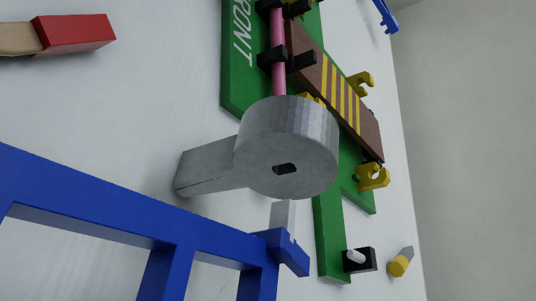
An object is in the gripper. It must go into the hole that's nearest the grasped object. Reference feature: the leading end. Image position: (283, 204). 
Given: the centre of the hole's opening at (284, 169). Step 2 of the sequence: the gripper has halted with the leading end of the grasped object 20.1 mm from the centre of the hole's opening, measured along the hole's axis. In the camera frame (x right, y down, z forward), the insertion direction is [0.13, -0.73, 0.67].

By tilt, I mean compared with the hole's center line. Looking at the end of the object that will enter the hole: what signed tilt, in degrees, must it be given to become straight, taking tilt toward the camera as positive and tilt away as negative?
-2°
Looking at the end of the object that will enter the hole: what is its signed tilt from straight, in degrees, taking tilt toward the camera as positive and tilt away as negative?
2°
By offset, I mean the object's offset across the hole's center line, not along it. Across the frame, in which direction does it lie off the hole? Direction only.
right
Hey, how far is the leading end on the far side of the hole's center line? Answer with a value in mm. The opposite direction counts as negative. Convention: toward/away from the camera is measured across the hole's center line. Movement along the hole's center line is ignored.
-1.5
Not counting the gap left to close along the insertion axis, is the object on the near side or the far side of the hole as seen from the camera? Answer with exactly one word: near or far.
near
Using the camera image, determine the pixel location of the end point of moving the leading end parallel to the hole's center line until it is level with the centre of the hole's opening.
(288, 167)
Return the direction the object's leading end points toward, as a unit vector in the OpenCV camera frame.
[0.11, -0.76, 0.64]
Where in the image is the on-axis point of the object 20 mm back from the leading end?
(279, 247)
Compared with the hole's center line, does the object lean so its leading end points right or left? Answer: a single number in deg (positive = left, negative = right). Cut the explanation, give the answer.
1
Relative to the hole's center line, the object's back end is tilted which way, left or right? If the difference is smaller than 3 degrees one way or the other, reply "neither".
neither
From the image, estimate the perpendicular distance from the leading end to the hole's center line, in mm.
2.5
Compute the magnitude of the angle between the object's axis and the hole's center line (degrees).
3
